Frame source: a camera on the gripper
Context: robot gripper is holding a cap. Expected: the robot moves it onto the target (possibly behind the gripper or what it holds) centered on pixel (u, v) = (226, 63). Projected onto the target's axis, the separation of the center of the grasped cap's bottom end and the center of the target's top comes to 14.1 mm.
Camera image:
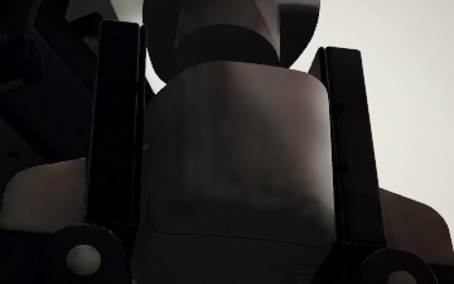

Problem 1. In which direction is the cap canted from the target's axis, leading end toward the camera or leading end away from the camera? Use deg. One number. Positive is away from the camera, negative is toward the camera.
-10
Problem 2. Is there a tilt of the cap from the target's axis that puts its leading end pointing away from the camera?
No
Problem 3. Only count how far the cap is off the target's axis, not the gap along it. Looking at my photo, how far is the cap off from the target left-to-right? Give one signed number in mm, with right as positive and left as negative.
+1 mm
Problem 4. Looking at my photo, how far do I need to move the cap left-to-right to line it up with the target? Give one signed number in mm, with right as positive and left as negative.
-1 mm
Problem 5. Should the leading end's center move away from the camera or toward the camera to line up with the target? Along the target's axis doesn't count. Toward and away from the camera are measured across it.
Toward
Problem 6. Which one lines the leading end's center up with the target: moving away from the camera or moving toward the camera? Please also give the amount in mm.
Toward, 3 mm
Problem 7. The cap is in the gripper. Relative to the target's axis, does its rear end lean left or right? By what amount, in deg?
Right, 3°
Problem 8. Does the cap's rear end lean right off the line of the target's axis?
Yes
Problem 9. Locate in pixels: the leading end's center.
(227, 138)
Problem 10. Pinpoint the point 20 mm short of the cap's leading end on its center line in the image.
(227, 254)
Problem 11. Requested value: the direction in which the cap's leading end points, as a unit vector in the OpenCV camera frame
[0.00, -0.88, 0.48]
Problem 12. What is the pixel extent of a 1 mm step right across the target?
5.9
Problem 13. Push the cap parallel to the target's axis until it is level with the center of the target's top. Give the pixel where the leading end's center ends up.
(231, 74)
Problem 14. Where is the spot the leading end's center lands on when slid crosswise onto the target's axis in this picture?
(221, 127)
